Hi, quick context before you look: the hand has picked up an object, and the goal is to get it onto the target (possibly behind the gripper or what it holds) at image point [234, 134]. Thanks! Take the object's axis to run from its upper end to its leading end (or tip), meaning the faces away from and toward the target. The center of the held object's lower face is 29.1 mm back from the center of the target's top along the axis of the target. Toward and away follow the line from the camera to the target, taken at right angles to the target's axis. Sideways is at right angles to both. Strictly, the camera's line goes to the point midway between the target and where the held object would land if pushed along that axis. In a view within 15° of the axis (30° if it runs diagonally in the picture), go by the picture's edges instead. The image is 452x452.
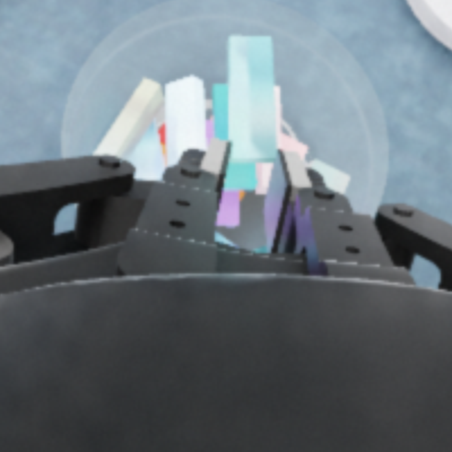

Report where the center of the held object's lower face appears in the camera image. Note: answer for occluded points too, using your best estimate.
(249, 101)

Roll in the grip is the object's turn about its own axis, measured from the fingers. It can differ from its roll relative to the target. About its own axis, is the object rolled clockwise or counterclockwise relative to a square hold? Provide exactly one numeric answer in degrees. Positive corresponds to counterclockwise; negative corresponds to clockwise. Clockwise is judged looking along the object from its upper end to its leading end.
11.3

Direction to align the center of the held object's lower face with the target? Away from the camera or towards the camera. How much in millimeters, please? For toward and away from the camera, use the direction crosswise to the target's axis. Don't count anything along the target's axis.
towards, 2.3 mm

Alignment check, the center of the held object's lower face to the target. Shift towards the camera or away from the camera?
towards

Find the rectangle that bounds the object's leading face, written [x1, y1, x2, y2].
[227, 43, 274, 163]

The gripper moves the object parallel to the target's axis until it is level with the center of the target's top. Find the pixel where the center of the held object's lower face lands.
(237, 129)

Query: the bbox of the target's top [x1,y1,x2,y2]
[213, 83, 258, 188]

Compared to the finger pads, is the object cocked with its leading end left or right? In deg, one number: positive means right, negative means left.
-2.4

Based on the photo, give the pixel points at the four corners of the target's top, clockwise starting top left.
(213, 83), (249, 83), (258, 186), (217, 188)

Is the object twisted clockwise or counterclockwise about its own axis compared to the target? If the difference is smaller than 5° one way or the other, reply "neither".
neither

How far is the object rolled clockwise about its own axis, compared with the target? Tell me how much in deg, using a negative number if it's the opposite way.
1.7

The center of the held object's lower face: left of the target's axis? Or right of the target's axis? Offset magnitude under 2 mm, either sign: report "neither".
neither
